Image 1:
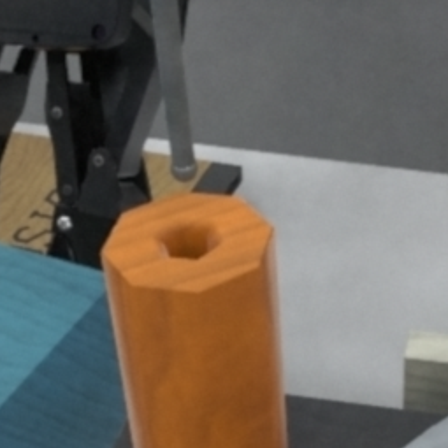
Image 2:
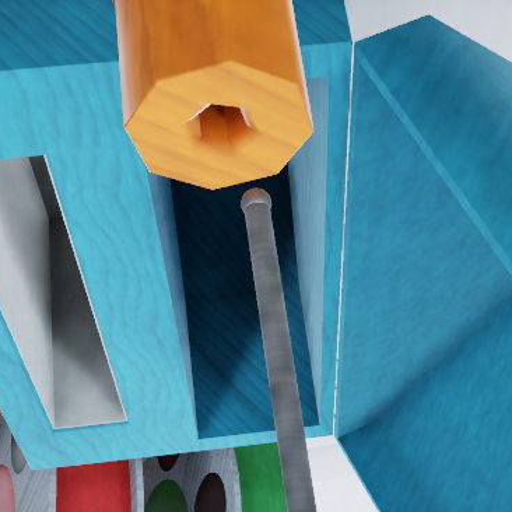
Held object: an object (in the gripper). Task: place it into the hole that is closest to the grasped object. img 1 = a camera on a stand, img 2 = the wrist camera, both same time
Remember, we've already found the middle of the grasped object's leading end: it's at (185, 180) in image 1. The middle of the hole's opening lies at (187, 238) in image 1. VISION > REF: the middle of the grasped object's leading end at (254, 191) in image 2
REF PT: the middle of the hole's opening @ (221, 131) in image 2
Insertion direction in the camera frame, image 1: [0.11, 0.78, 0.61]
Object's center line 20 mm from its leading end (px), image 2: (275, 335)
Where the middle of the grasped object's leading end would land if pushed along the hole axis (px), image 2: (244, 114)
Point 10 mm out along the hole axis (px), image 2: (228, 194)

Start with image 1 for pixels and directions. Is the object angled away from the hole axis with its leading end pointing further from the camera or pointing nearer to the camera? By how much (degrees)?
0.4 degrees further

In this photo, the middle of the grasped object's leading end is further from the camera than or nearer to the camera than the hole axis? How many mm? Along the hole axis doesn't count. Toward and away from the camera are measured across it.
4.0 mm nearer
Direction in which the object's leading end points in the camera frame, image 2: [-0.15, -0.88, 0.45]
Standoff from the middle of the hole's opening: 11.9 mm
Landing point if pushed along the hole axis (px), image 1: (193, 255)
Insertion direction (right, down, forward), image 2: [-0.14, -0.88, 0.45]

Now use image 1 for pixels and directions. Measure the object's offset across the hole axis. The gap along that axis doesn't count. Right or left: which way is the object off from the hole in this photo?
It's off to the right.

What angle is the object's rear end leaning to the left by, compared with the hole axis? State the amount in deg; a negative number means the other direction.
0.6

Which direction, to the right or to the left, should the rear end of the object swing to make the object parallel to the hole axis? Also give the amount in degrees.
0.6 degrees right
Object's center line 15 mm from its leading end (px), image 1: (172, 75)

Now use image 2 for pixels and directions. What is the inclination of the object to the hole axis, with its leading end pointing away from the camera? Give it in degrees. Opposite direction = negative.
-0.3
